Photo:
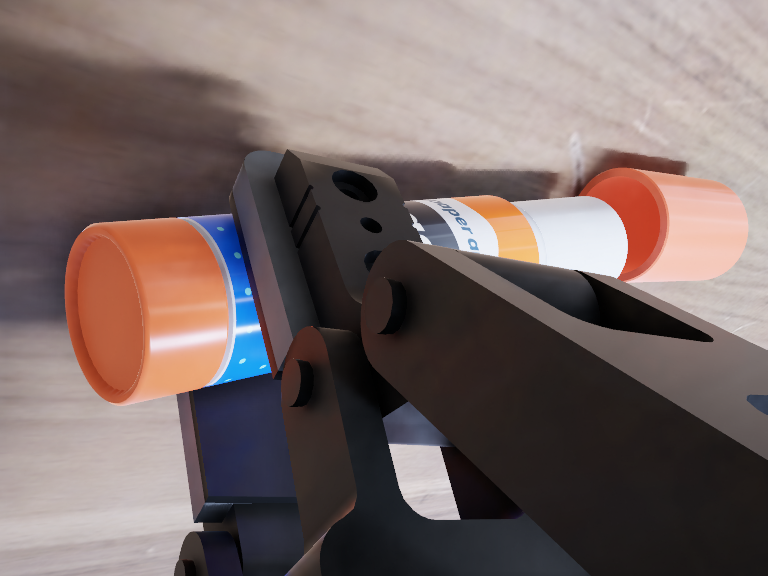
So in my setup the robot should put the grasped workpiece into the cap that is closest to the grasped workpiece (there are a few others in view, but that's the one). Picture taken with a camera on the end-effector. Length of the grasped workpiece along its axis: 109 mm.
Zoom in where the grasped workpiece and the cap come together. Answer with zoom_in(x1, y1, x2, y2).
zoom_in(450, 140, 680, 370)
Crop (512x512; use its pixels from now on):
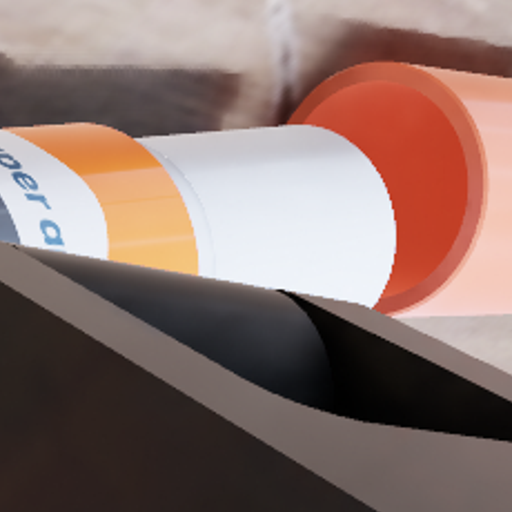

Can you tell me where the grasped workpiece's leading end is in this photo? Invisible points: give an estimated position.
(302, 232)

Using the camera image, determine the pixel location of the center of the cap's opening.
(370, 190)

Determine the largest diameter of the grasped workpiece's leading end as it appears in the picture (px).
215

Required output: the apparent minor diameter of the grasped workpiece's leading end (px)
181

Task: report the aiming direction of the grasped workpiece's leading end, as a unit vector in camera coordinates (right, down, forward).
[0.73, -0.12, 0.67]

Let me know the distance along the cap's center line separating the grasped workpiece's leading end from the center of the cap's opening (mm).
8

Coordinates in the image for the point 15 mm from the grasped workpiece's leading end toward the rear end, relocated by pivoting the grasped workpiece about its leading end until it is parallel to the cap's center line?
(203, 229)

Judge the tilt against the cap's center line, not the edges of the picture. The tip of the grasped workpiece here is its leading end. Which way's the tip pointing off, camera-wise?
Away from the camera.

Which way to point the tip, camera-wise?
Toward the camera.

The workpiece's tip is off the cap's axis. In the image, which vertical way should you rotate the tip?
Down

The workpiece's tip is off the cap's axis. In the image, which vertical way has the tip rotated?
Up

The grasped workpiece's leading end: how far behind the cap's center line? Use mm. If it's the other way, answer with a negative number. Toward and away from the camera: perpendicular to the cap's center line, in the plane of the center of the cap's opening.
2

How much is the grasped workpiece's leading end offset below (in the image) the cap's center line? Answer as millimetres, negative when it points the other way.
4

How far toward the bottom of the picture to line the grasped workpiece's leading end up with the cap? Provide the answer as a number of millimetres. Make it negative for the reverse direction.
-4
